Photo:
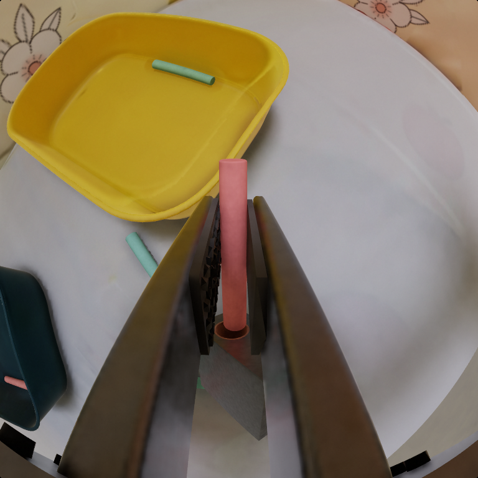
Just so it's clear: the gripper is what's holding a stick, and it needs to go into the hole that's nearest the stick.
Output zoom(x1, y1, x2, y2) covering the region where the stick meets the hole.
zoom(170, 230, 280, 340)
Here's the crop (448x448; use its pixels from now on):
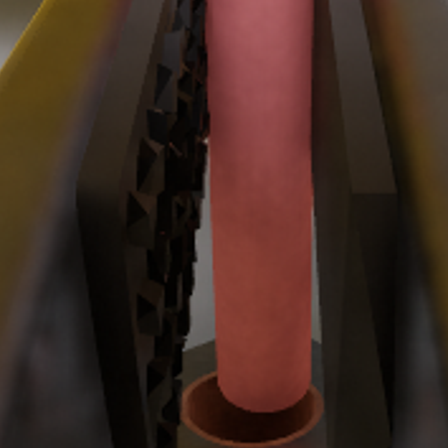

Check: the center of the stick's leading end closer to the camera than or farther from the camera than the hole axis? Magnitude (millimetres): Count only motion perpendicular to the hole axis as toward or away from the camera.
1 mm farther

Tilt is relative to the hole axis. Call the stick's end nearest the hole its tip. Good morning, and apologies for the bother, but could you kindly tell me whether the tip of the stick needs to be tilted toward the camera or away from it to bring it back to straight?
Toward

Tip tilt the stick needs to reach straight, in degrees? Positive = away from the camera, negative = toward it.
-14°

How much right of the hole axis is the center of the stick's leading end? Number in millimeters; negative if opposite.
2

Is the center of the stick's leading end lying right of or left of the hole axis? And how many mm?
2 mm right

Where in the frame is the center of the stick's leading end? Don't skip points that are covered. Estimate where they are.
[264, 380]

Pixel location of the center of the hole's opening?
[251, 404]

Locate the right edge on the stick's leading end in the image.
[310, 379]

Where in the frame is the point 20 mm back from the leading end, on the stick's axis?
[262, 248]

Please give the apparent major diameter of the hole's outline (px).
130

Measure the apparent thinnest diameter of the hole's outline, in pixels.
73

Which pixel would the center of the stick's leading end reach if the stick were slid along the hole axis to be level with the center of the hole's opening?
[264, 400]
